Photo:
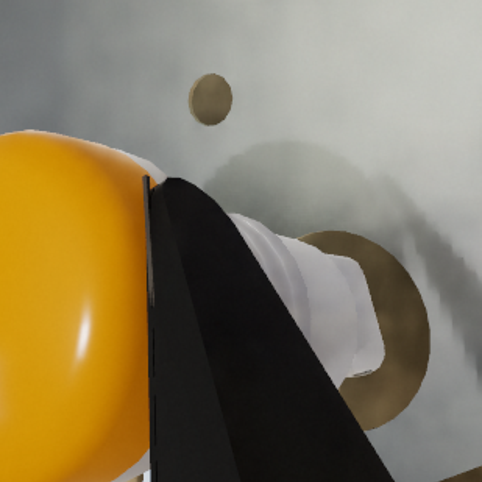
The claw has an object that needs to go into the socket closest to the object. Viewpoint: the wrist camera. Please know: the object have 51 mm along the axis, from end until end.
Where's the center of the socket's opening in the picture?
(334, 330)
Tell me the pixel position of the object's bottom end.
(324, 328)
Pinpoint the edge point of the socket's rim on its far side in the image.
(251, 348)
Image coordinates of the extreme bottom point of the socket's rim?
(360, 432)
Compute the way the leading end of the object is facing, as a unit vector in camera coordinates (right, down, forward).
[0.65, 0.19, 0.74]
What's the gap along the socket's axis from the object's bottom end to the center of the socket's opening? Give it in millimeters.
1.8 mm
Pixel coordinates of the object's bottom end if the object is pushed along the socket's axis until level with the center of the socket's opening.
(332, 326)
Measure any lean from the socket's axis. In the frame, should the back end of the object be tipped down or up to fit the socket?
down
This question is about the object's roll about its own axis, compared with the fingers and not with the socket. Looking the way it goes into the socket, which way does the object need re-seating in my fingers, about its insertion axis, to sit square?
Counterclockwise
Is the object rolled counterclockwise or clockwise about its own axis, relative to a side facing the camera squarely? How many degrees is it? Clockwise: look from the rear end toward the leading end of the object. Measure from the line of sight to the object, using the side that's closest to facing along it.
counterclockwise, 19°
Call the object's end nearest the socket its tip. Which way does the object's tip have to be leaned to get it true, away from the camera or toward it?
Away
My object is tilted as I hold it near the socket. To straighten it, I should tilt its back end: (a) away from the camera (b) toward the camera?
b
